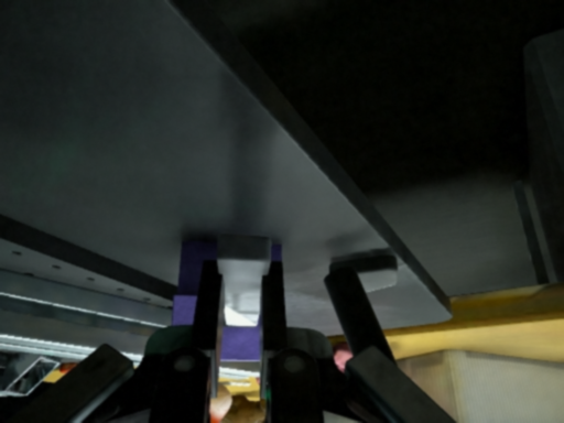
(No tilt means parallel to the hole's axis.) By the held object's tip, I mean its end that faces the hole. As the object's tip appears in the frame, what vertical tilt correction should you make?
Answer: Tip tilted up

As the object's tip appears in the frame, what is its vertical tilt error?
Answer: Tip tilted down

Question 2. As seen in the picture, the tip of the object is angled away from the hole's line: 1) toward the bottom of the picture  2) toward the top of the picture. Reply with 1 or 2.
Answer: 1

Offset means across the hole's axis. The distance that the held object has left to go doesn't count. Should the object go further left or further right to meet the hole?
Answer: left

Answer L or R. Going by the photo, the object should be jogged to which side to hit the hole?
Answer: L

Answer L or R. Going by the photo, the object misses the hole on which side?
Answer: R
